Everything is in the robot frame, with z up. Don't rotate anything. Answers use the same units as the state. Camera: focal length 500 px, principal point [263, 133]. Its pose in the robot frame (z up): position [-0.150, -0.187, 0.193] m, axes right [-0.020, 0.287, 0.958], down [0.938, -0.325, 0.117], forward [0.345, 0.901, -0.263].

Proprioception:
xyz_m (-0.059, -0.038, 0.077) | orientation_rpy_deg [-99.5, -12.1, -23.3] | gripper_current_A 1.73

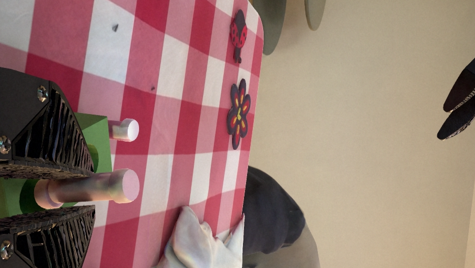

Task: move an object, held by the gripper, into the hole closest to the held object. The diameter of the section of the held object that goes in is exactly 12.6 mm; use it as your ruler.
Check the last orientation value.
[-99.5, -12.1, -23.3]

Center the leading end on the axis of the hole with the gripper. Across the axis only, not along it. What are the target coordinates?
(-0.058, -0.039, 0.077)

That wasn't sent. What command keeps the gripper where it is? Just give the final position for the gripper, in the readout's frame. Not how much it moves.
(-0.059, -0.038, 0.077)
